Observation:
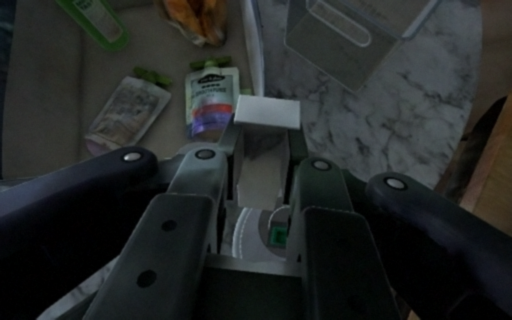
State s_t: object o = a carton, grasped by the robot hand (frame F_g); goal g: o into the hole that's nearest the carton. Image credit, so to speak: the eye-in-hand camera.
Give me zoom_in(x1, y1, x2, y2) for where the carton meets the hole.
zoom_in(160, 130, 330, 300)
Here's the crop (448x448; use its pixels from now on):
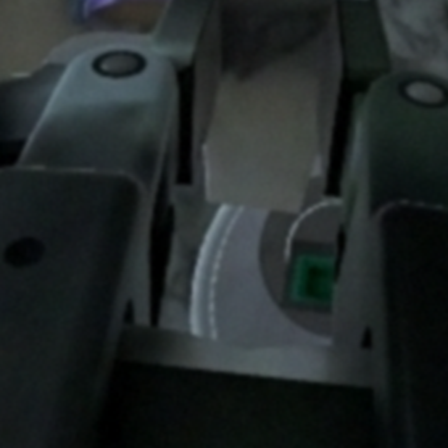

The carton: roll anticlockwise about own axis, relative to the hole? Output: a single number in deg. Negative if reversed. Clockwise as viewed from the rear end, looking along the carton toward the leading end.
+5

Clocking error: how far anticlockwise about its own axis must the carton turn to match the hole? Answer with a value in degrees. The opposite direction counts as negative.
-5

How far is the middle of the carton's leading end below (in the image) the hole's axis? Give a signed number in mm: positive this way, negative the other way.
-0.3

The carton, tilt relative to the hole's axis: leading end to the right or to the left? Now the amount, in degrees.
19 degrees left

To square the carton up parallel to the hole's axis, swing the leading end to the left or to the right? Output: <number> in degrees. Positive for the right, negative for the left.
+19

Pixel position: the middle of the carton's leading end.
[255, 183]

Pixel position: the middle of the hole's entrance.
[330, 281]

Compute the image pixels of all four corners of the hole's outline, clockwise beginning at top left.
[303, 258], [364, 266], [359, 305], [297, 296]

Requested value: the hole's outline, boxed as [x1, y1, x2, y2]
[297, 258, 364, 305]

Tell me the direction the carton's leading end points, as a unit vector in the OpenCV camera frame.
[-0.04, 0.53, 0.85]

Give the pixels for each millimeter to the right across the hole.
2.3

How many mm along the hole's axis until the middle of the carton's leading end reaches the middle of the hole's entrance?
Hard to tell from this far: probably 91 to 120 mm. A closer look would settle it.

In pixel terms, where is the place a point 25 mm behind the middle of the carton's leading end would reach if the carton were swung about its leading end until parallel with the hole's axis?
[227, 145]

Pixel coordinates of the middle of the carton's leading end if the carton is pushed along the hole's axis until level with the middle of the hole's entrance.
[329, 280]
